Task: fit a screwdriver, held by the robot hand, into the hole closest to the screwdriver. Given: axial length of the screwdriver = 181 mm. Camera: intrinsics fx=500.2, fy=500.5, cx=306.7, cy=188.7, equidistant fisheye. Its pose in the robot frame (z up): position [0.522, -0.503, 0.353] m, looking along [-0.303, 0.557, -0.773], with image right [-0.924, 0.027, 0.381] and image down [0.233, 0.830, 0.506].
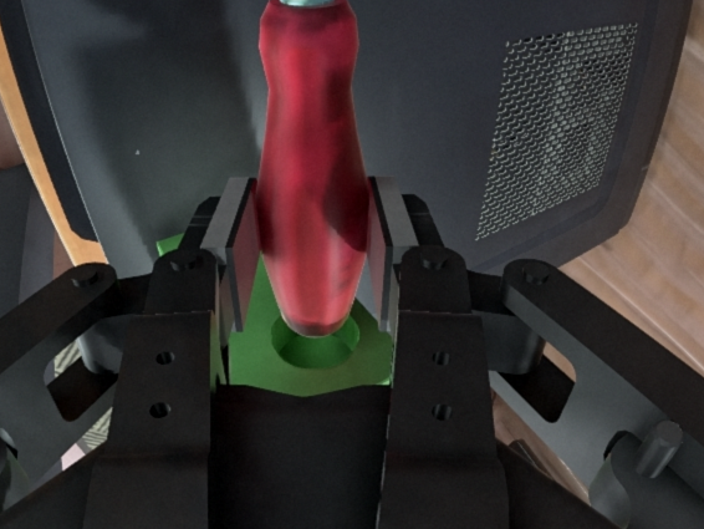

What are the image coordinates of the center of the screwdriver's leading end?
(315, 319)
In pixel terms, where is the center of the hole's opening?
(314, 333)
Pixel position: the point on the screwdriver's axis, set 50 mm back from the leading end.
(312, 191)
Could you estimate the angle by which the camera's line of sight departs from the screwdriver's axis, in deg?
40°
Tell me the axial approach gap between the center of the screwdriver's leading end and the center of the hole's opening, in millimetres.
3.0 mm
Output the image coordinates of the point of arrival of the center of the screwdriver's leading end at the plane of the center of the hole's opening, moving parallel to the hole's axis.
(315, 325)
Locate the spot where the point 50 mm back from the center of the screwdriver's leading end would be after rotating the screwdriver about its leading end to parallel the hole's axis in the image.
(312, 189)
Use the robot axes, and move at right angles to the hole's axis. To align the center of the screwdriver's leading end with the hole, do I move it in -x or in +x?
+x
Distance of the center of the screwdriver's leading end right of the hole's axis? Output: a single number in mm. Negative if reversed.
0.5
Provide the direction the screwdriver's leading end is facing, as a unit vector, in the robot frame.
[-0.01, 1.00, -0.02]
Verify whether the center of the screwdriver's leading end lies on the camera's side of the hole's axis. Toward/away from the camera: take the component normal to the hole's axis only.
no
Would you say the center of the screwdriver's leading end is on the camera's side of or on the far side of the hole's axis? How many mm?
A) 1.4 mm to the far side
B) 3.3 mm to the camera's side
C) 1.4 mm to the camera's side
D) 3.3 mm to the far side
D
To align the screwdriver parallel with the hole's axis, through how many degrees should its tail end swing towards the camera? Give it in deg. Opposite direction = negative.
-1
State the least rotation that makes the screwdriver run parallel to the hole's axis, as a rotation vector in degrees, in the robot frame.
[1, 0, 0]
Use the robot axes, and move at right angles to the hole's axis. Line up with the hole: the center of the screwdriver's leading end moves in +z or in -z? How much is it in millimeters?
+z, 2.9 mm
